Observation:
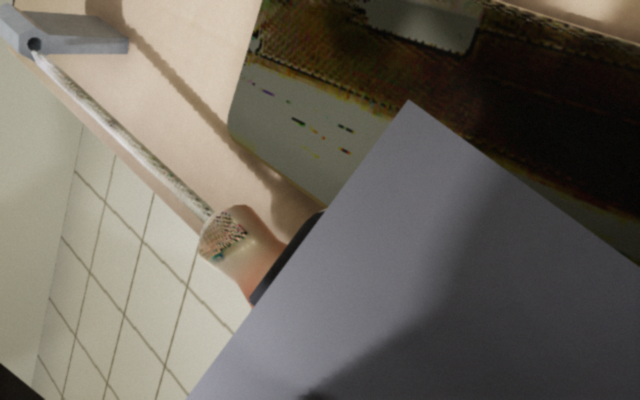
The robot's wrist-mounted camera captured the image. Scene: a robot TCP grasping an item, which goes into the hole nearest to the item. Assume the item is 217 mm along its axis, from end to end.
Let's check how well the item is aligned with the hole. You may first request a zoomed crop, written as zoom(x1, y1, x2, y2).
zoom(0, 0, 100, 100)
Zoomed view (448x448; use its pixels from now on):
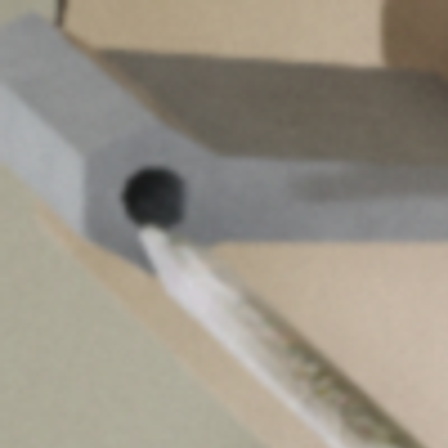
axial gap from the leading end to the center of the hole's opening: 5.6 mm
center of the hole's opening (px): (156, 199)

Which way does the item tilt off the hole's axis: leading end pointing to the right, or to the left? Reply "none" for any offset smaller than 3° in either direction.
left
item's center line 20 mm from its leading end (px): (253, 330)
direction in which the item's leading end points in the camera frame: [-0.69, -0.54, 0.48]
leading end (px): (151, 235)
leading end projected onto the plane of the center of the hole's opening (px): (130, 215)

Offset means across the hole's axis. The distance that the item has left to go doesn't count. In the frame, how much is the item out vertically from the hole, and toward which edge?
0.9 mm, toward the bottom edge

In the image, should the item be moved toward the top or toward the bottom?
Top

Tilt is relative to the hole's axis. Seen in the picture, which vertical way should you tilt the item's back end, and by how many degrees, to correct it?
Up, 7.8°

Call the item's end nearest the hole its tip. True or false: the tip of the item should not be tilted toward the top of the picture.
True
